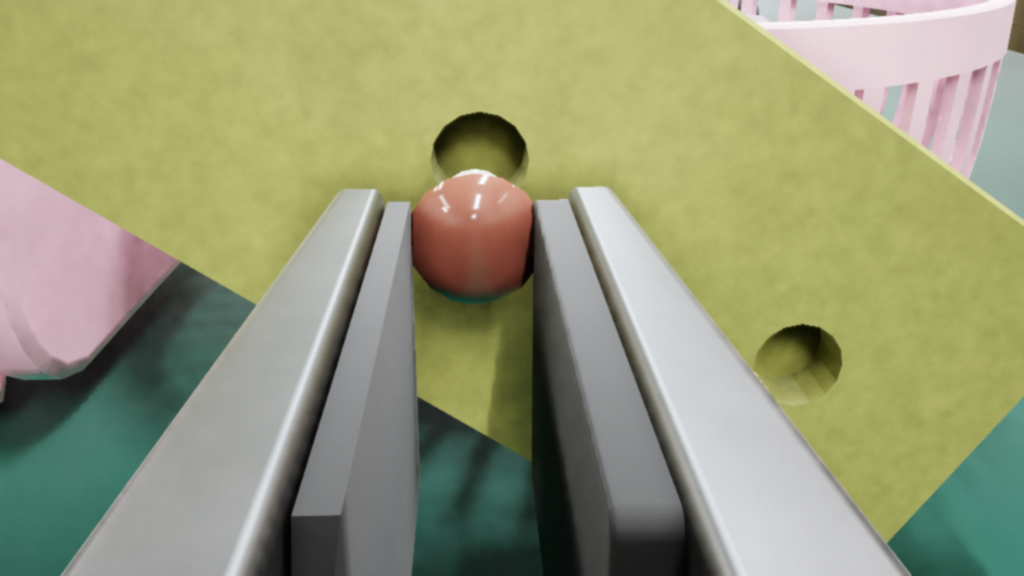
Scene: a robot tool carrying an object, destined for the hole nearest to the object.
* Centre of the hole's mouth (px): [479, 161]
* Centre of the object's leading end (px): [475, 201]
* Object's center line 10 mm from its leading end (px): [476, 243]
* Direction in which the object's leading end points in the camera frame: [-0.04, -0.45, 0.89]

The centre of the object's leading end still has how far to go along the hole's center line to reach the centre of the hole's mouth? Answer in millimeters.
Unclear when looking along the axis: roughly 4 to 15 mm. A side view would help.
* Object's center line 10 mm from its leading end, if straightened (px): [475, 232]
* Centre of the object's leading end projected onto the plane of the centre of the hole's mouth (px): [475, 186]

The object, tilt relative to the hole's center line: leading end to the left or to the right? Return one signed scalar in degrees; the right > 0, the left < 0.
0

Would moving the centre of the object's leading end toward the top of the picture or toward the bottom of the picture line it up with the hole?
Up

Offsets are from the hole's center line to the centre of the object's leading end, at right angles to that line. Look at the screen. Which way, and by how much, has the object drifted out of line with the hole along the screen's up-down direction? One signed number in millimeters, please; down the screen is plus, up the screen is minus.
+3 mm

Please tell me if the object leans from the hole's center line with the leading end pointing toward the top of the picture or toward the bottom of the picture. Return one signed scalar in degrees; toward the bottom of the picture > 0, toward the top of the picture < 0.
-6
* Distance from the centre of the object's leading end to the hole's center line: 3 mm
